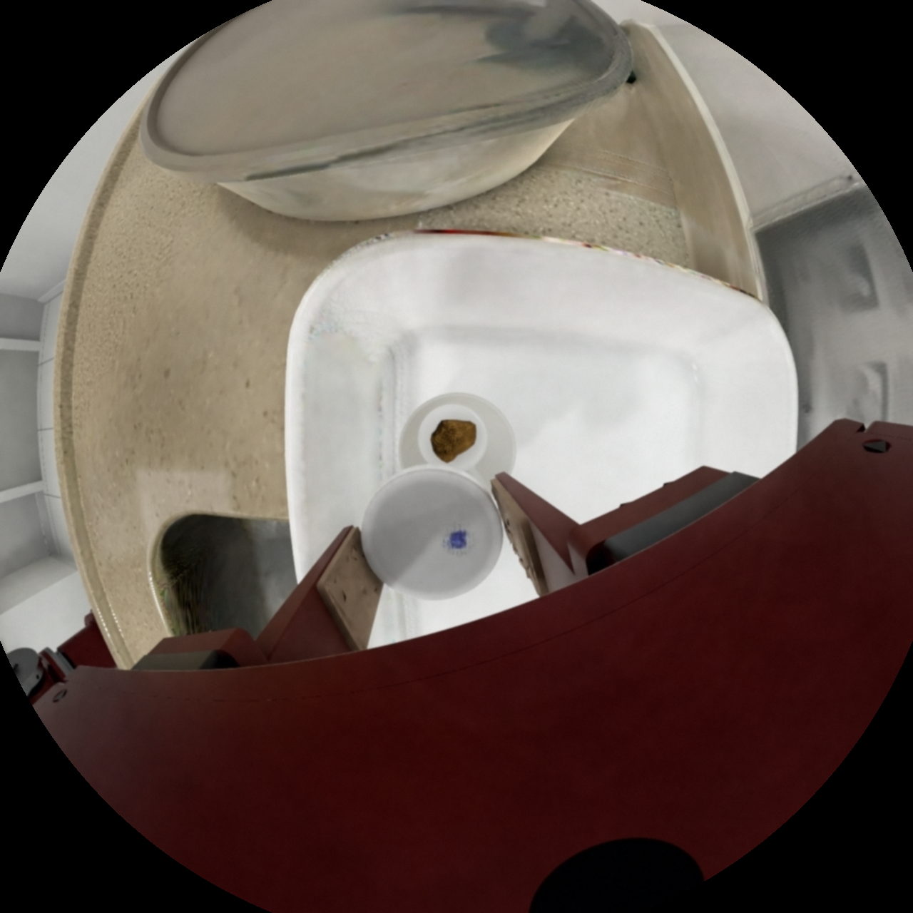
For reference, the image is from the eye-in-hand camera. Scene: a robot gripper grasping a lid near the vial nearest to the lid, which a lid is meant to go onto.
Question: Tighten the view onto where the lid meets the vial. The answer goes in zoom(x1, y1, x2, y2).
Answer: zoom(220, 340, 620, 740)
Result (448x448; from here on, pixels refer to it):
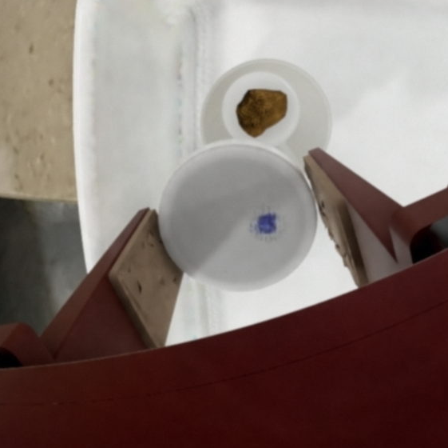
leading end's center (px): (238, 213)
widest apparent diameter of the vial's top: 133 px
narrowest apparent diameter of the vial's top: 130 px
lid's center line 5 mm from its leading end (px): (237, 219)
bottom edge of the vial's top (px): (266, 190)
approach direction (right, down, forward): [-0.04, -0.14, 0.99]
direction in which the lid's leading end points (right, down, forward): [-0.05, -0.13, 0.99]
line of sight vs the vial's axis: 8°

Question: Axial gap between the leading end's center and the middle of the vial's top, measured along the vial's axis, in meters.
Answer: Unclear when looking along the axis: about 0.0040 to 0.0160 m. A side view would help.
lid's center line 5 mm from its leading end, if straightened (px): (237, 219)
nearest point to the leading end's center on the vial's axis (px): (268, 129)
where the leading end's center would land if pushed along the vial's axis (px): (238, 204)

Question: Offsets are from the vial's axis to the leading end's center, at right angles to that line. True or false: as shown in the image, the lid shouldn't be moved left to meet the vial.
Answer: True

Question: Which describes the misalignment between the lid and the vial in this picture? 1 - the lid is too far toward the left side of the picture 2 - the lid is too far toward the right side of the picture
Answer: 1

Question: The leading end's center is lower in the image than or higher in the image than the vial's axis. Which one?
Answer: lower

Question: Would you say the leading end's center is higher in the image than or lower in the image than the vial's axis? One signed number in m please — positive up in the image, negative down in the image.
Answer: -0.0242

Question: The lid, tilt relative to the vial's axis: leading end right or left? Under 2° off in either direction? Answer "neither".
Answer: neither
